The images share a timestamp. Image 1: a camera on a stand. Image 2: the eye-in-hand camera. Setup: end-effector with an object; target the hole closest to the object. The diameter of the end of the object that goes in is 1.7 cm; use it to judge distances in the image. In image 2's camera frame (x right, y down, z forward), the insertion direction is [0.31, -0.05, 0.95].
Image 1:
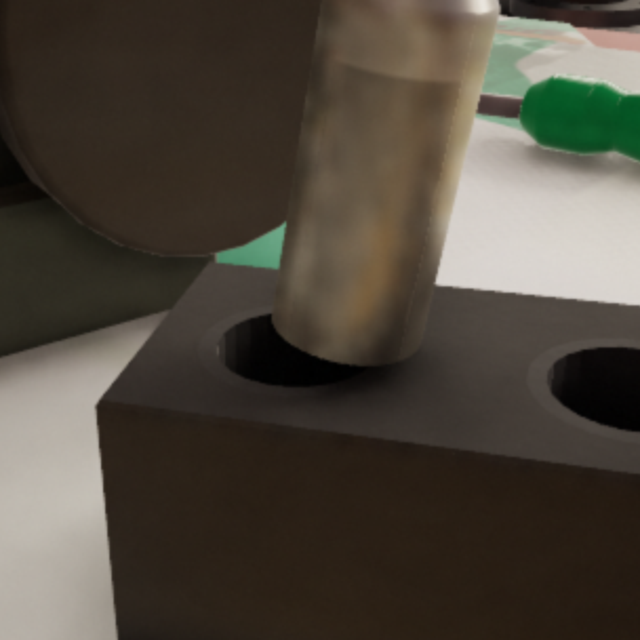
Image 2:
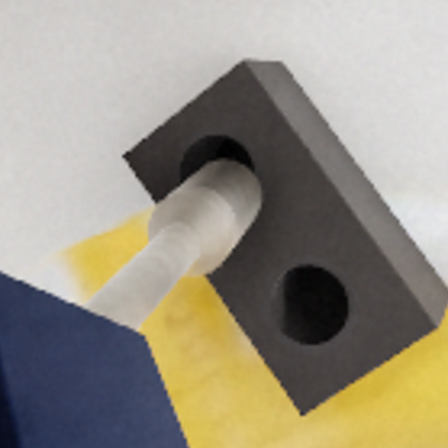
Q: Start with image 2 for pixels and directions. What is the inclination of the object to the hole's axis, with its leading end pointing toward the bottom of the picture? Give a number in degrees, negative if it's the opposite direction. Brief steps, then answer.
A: Leading end at [226, 194]
50 mm back along its center line: [168, 256]
If it were straight, that would be at [141, 225]
The difference has a component of 37.5 px toward the bottom of the picture
At about 5.59 px/mm, that's 37.5 / 5.59 = 6.7 mm
Its back end leans asin(6.7 / 50) = 8° that way, so its leading end points toward the top of the picture
Answer: -8

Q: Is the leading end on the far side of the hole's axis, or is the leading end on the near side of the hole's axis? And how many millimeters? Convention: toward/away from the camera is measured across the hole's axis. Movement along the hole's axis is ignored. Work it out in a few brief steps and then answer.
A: Image 2: leading end at [226, 194], hole at [216, 174]
Image 1: leading end at [345, 329], hole at [296, 346]
Let g be the gap along the axis, d the offset away from image 2's camera, and s the offset downward in image 2
s ≈ 5.3 mm
In image 2 it looks -0.9 mm out along the axis: 0.33 g + 0.94 d - 0.03 s = -0.9
In image 1 it looks 1.9 mm out along the axis: 0.89 g - 0.39 d - 0.25 s = 1.9
Solving: g = 2.8 mm, d = -1.8 mm
Answer: Near side, 1.8 mm

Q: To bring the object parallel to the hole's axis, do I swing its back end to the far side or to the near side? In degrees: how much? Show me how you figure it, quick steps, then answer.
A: Leading end at [226, 194]
50 mm back along its center line: [168, 256]
If it were straight, that would be at [141, 225]
The difference has a component of 15.1 px to the near side
At about 5.13 px/mm, that's 15.1 / 5.13 = 2.9 mm
Its back end leans asin(2.9 / 50) = 3° that way, so its leading end points to the far side
Answer: Far side, 3°
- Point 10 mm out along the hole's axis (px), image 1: [297, 265]
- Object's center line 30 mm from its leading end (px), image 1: [399, 59]
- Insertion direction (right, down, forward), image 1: [0.02, 0.87, 0.49]
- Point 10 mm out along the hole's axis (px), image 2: [202, 178]
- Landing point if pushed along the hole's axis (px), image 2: [230, 193]
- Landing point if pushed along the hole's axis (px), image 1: [344, 352]
